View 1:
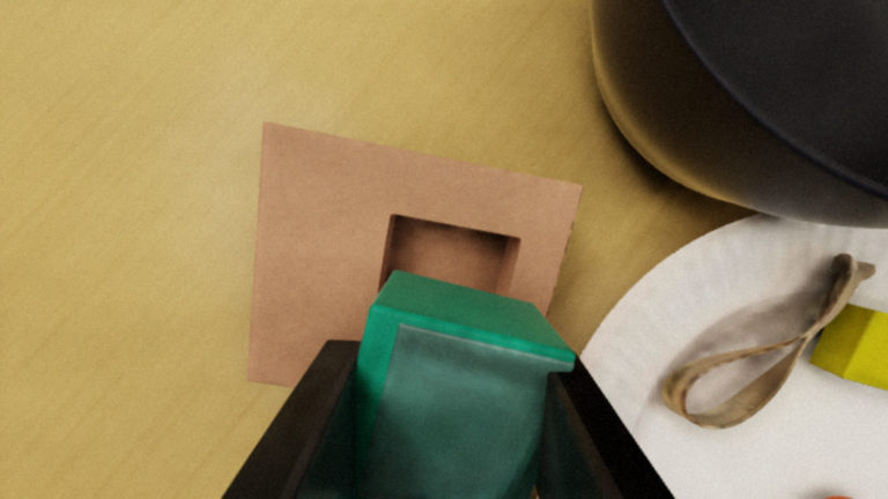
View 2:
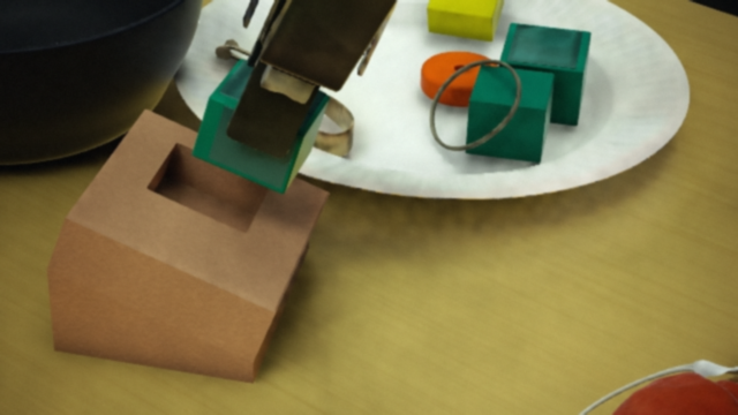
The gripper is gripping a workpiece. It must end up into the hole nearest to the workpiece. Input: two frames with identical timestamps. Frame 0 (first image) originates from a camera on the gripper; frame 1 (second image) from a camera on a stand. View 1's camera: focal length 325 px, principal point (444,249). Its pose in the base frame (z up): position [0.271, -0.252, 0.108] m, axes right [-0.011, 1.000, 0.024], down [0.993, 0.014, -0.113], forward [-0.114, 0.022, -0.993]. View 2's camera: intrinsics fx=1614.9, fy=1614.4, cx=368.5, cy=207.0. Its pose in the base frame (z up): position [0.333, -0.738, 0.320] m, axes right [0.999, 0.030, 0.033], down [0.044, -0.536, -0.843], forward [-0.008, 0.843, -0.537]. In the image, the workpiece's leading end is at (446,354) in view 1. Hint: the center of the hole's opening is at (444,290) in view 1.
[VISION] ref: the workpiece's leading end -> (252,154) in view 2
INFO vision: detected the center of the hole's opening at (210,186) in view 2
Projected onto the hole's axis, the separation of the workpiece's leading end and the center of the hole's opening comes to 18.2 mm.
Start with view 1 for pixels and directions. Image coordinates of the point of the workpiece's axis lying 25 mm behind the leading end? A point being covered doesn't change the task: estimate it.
(448,428)

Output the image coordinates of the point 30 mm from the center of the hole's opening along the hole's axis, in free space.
(447,344)

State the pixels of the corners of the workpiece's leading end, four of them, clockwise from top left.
(394,268), (534,302), (493,433), (362,403)

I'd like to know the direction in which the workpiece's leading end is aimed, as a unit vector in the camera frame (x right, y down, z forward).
[0.00, -0.16, 0.99]

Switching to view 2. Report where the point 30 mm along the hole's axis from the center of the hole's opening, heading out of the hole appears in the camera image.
(238,118)

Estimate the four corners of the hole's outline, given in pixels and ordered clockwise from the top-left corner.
(177,141), (271,184), (245,233), (145,188)

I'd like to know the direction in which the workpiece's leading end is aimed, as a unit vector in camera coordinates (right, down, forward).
[-0.30, 0.79, 0.53]

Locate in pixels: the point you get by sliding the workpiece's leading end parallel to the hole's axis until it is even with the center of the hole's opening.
(235,194)

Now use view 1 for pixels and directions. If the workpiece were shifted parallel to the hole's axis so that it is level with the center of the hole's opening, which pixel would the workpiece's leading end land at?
(444,320)

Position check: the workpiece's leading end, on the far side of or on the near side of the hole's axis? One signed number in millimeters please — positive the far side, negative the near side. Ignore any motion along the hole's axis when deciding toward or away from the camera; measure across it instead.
9.3

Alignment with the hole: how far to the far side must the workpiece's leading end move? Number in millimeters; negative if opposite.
-9.3

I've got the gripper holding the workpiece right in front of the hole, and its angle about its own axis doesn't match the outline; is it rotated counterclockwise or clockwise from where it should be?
It's rotated 3° clockwise from where it should be.

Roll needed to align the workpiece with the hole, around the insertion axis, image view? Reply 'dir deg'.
ccw 3

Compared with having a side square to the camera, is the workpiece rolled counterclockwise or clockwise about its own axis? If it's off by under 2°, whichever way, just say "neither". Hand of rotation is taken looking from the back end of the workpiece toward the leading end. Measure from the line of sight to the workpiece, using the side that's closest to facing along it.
Clockwise

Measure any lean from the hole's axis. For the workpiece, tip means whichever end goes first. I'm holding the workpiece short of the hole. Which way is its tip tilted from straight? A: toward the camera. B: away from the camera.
B

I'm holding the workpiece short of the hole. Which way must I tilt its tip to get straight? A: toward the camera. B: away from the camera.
A

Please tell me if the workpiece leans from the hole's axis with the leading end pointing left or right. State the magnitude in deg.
Right, 1°

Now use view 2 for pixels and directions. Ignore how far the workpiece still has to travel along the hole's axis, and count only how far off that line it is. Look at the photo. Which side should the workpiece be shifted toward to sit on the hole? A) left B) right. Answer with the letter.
A

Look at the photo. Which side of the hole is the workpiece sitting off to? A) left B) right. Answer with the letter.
B
